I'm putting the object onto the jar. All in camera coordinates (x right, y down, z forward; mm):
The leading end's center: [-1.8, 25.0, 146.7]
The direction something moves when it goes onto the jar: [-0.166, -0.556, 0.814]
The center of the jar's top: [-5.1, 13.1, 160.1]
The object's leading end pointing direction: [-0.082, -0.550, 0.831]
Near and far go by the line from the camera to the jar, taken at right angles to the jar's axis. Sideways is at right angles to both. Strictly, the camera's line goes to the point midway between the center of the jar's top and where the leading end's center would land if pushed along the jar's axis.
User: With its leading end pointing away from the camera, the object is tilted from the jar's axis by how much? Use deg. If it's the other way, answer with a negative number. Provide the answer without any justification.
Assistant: 2

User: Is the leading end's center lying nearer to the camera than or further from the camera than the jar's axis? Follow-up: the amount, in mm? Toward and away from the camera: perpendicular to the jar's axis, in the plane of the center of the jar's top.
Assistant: 2.4 mm further

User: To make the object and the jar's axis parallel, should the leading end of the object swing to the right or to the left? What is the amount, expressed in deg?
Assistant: 5° left
